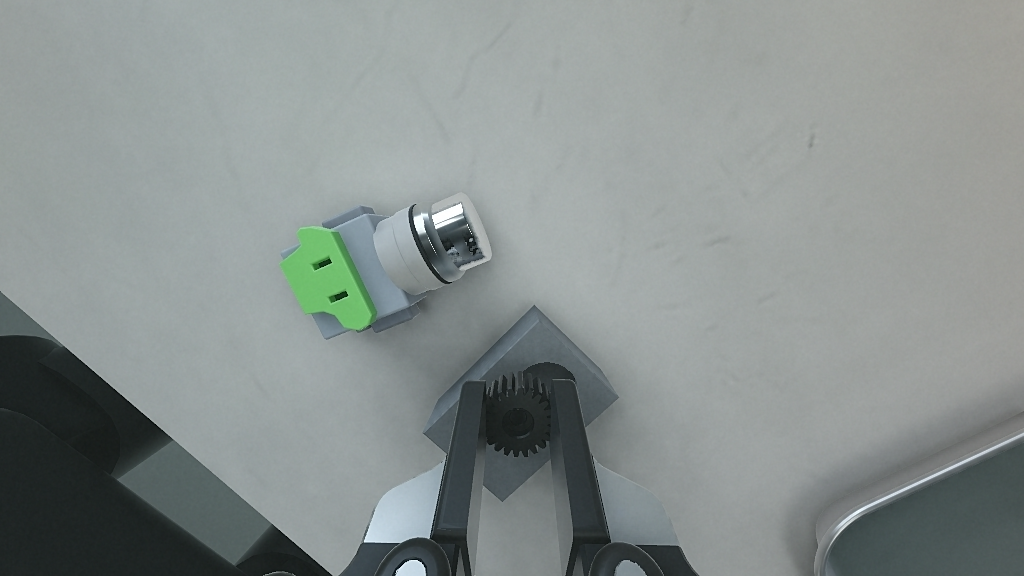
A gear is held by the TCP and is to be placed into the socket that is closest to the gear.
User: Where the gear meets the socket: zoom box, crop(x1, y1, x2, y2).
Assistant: crop(420, 270, 610, 460)
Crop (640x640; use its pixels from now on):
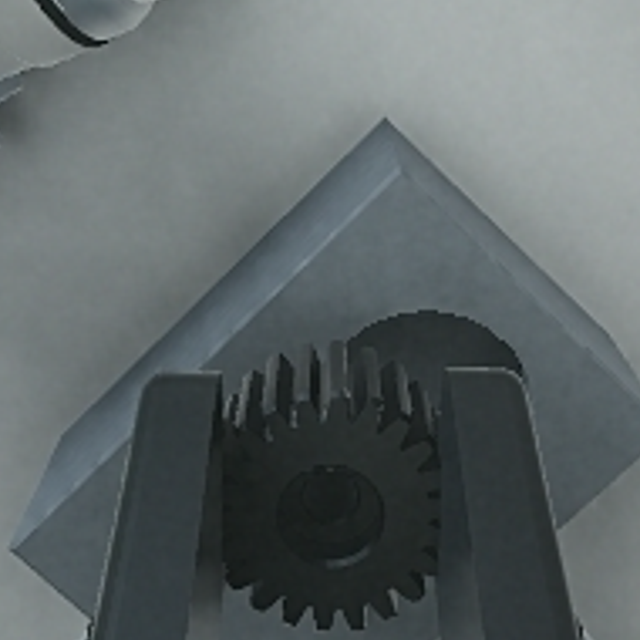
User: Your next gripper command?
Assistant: Tilt the gear's back end 2° to the far side, pivoting on its leading end. Shift the gear 10 mm right and 4 mm to the far side. Then slide it straight in.
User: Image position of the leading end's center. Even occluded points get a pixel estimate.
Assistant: (330, 448)
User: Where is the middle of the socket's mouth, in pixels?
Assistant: (424, 414)
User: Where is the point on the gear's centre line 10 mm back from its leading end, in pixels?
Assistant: (330, 504)
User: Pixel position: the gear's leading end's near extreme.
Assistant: (317, 338)
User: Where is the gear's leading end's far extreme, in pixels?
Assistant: (342, 555)
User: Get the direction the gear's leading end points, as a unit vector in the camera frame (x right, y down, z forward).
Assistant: [0.02, -0.11, 0.99]
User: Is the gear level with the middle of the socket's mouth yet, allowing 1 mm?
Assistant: no
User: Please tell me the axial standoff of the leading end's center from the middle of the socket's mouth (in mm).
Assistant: 12 mm
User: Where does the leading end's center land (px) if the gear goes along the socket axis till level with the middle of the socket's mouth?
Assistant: (329, 390)
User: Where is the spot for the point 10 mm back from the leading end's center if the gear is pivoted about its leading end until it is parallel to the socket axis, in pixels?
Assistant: (331, 509)
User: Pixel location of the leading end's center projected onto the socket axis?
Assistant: (437, 475)
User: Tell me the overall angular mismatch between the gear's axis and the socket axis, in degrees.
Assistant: 2°
